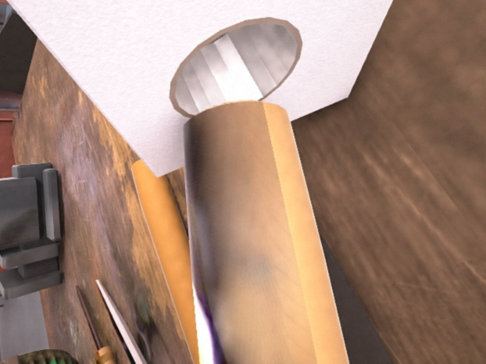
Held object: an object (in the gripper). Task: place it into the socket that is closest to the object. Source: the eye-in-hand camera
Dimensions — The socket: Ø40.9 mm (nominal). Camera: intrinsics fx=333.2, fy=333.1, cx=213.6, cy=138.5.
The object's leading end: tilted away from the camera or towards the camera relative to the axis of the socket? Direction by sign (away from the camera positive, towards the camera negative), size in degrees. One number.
-1
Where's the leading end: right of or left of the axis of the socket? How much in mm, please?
7.3 mm left
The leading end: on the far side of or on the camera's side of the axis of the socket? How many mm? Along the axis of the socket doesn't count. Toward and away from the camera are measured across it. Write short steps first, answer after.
Leading end at (233, 118), socket at (237, 76)
Gap along the axis ≈ 8.2 mm
Pushed straight in, it lands at (224, 99)
Its miss has a component of 13.8 px away from the camera
Scale that way ≈ 1.63 px/mm
Offset = 13.8 / 1.63 = 8.5 mm
Answer: 8.5 mm to the far side
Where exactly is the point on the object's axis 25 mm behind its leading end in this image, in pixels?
(245, 193)
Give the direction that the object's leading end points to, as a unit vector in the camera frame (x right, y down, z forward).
[-0.12, -0.92, 0.36]
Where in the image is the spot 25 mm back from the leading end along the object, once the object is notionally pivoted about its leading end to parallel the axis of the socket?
(267, 185)
